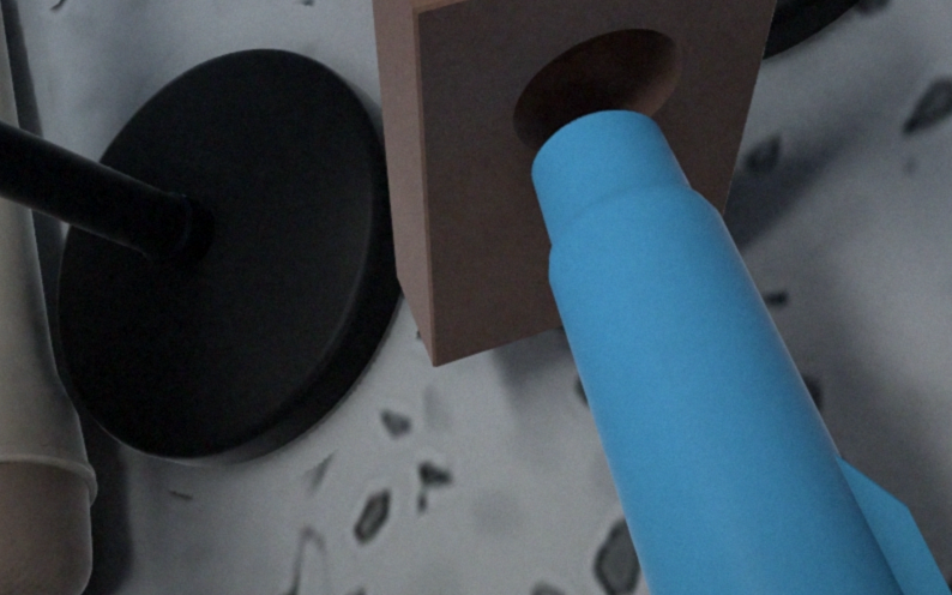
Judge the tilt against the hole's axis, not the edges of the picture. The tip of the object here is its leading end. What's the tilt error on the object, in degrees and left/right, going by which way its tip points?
4° right

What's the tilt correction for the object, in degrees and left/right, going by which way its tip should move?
4° left

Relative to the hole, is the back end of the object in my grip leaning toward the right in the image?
No

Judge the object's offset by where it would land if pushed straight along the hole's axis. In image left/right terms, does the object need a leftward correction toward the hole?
No

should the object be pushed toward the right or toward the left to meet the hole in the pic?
toward the right

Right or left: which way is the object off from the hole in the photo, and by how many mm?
Left, 5.1 mm

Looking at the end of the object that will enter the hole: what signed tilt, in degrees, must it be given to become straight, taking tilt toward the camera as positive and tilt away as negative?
6°
